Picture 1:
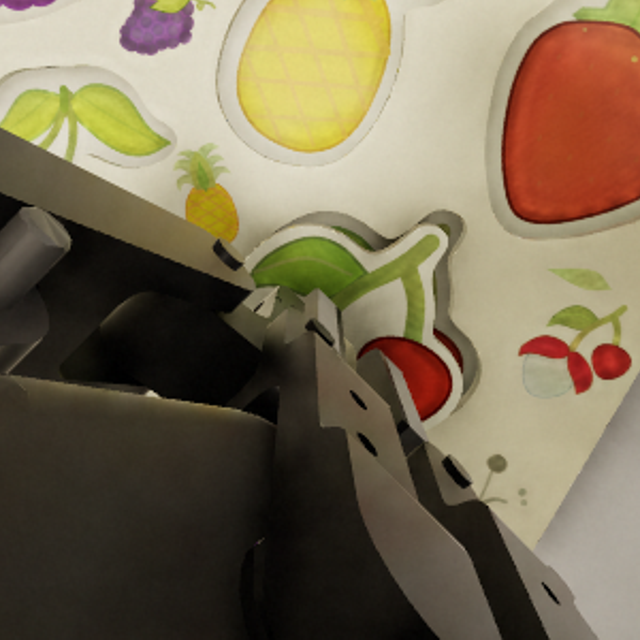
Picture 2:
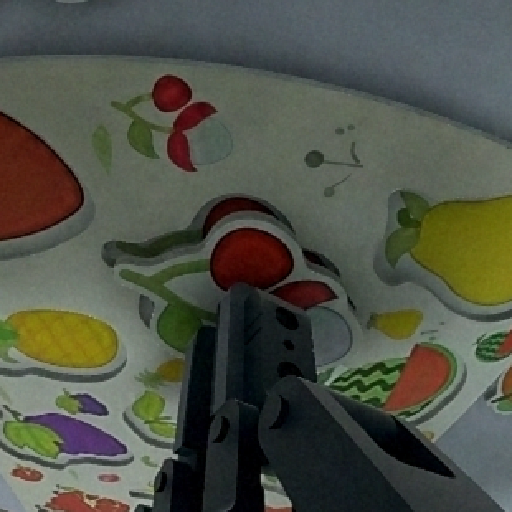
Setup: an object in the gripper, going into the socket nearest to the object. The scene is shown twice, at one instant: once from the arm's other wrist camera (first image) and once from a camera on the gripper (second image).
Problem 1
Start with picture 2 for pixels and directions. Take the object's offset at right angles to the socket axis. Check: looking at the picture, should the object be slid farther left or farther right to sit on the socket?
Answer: Farther left
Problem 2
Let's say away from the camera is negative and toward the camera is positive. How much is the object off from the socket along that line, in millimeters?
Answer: -3.4 mm
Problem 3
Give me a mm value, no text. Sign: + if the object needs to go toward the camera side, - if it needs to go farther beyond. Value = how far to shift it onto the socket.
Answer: 3.4
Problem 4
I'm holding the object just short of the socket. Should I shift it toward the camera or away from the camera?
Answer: I should shift it toward the camera.
